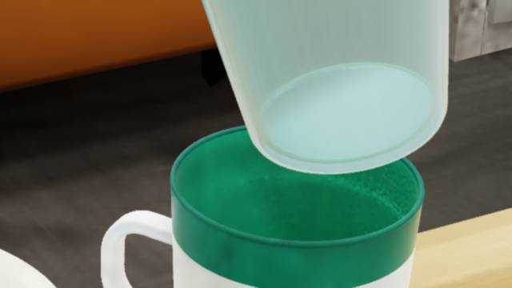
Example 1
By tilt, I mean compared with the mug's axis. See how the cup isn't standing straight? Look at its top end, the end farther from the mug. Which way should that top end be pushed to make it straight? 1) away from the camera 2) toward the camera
1

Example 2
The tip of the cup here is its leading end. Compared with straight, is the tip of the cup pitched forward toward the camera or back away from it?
The tip is pitched back away from the camera.

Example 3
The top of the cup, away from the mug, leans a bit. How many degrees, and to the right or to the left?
11.7° to the left

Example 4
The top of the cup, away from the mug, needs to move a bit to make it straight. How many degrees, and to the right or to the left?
11.7° to the right

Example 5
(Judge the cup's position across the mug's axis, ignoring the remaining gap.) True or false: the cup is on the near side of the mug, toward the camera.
True

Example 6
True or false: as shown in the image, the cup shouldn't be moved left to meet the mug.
False

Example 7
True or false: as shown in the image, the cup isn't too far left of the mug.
True
